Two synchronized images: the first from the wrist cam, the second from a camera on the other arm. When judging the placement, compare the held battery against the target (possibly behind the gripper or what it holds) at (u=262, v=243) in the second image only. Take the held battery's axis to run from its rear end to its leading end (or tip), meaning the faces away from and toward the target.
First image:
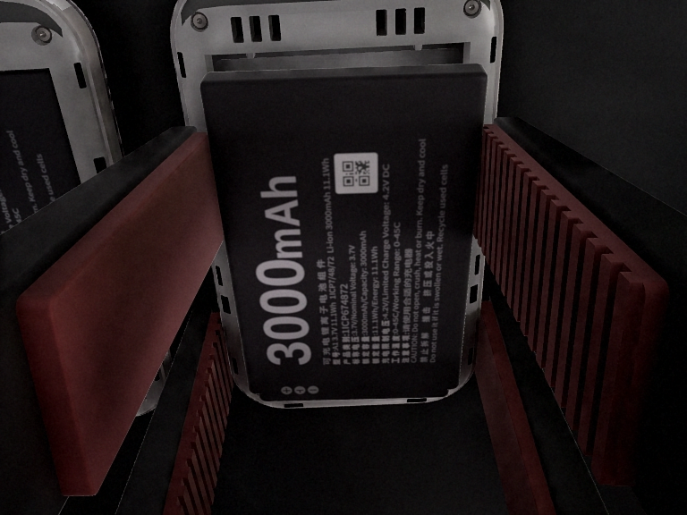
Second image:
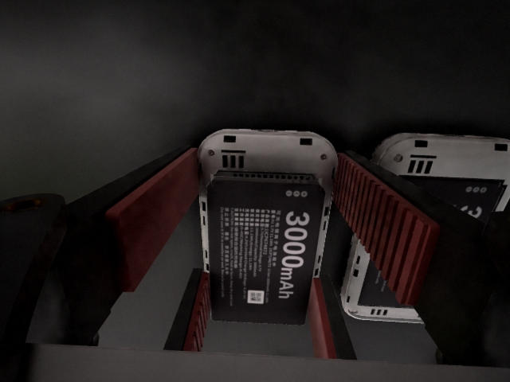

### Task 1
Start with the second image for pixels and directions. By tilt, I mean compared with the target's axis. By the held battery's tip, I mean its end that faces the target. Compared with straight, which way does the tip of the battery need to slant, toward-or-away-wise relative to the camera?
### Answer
Toward the camera
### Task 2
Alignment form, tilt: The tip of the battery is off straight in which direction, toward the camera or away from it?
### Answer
The tip is off straight by 2° away from the camera.
